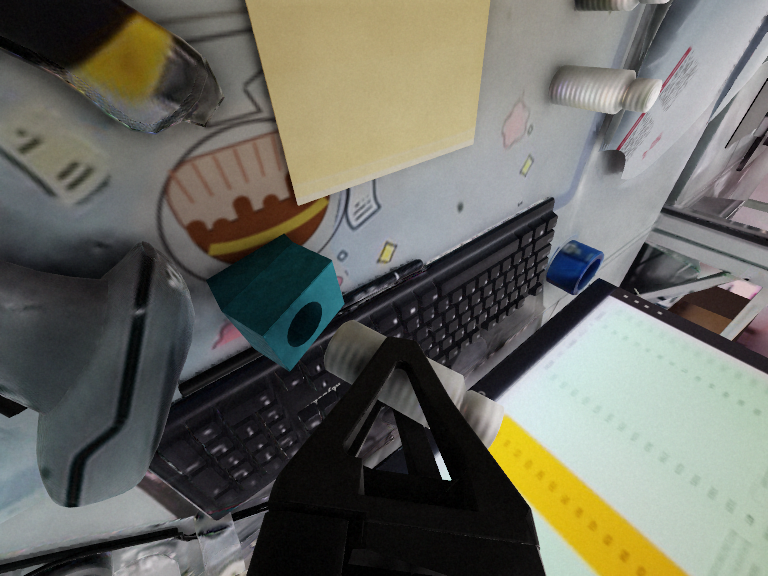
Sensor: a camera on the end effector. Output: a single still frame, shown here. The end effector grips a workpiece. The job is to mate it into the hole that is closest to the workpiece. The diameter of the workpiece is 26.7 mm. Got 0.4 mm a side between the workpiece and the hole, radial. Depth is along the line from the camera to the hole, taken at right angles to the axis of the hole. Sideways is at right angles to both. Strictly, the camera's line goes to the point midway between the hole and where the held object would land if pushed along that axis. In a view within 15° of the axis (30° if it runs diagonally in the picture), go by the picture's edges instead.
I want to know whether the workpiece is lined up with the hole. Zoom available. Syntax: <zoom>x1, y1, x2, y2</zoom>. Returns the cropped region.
<zoom>170, 160, 580, 570</zoom>
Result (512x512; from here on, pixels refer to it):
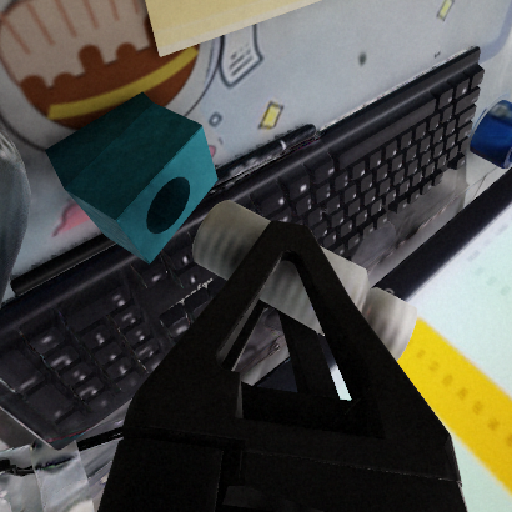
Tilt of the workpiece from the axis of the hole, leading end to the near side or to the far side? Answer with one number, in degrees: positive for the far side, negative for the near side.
-6
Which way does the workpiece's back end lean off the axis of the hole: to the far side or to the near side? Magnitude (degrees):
Far side, 6°
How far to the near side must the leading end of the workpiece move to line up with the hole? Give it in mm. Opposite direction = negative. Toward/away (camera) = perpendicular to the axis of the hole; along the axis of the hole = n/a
-12.2
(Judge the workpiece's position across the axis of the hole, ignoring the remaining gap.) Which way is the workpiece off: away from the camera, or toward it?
toward
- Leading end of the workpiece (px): (209, 228)
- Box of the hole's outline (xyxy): [146, 176, 189, 233]
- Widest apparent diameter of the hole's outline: 65 px
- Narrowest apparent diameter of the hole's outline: 32 px
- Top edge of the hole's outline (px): (186, 178)
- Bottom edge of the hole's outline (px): (152, 233)
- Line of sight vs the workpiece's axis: 73°
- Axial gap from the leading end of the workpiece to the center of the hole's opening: 27.5 mm
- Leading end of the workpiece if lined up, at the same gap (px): (219, 233)
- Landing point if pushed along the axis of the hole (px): (156, 198)
